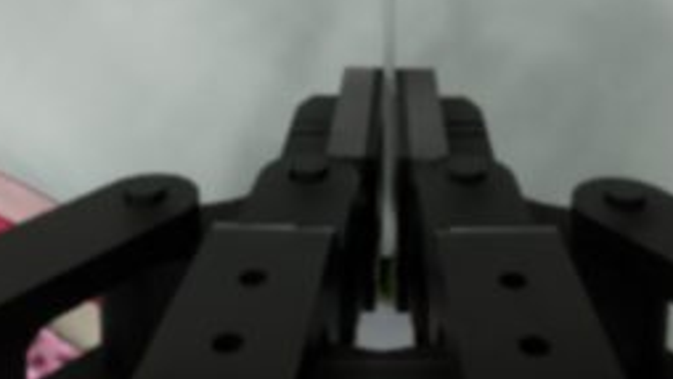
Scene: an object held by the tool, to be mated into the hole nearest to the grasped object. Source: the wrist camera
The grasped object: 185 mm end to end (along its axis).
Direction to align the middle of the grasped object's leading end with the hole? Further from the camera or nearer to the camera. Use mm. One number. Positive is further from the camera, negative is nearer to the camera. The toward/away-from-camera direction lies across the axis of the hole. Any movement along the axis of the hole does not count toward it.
3
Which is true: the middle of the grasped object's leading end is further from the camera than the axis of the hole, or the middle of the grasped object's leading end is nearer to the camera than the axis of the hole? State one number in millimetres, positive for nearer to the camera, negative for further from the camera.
3
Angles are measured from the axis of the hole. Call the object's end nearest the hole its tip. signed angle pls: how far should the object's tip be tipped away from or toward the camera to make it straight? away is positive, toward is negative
-4°
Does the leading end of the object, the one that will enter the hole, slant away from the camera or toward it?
away
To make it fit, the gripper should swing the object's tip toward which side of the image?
Left
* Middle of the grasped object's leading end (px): (386, 252)
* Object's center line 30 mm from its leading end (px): (386, 86)
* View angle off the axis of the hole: 62°
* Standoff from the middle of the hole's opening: 5 mm
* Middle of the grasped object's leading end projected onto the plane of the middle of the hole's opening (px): (379, 279)
